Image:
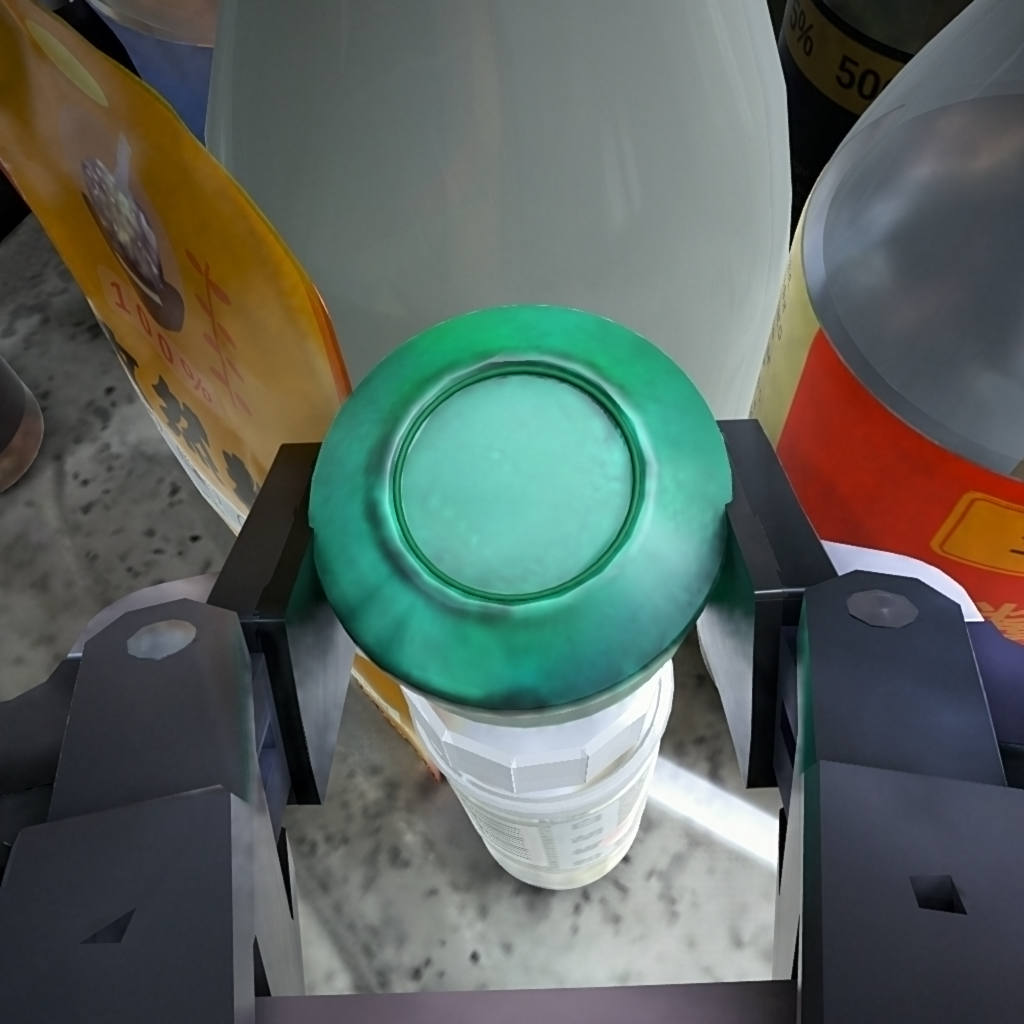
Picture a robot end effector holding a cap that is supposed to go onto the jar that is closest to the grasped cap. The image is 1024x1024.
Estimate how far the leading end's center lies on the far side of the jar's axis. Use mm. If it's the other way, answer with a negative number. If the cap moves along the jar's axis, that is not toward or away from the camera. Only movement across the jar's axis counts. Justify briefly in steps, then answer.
Leading end at (529, 542), jar at (530, 627)
Gap along the axis ≈ 21.7 mm
Pushed straight on, it lands at (534, 615)
Its miss has a component of 12.5 px further from the camera
Scale that way ≈ 7.25 px/mm
Offset = 12.5 / 7.25 = 1.7 mm
=> +1.7
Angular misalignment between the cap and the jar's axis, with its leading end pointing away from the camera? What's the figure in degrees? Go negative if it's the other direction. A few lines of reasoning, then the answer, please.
If it were straight, the cap would be seen about 26° from end-on
It's seen about 19° from end-on
Its top leans 26 - 19 = 7° nearer to the camera, so its leading end points further from the camera
=> +7
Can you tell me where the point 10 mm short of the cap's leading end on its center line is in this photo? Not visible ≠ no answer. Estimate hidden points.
(527, 510)
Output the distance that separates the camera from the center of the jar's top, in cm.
13.0 cm
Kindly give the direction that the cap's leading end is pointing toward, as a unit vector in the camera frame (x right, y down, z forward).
[0.04, 0.35, 0.94]
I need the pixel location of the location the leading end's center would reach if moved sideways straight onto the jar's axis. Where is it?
(524, 557)
